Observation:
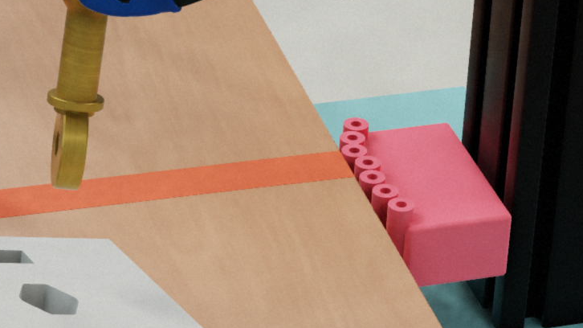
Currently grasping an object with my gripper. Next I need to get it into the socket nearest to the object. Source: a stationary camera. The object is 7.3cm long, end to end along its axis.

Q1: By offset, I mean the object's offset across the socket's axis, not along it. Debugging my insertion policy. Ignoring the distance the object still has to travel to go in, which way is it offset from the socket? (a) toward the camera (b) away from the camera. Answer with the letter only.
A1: b
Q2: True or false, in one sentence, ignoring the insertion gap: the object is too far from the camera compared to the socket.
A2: True, it is too far from the camera.
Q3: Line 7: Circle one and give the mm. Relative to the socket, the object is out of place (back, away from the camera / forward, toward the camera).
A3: Back, away from the camera, 10.7 mm
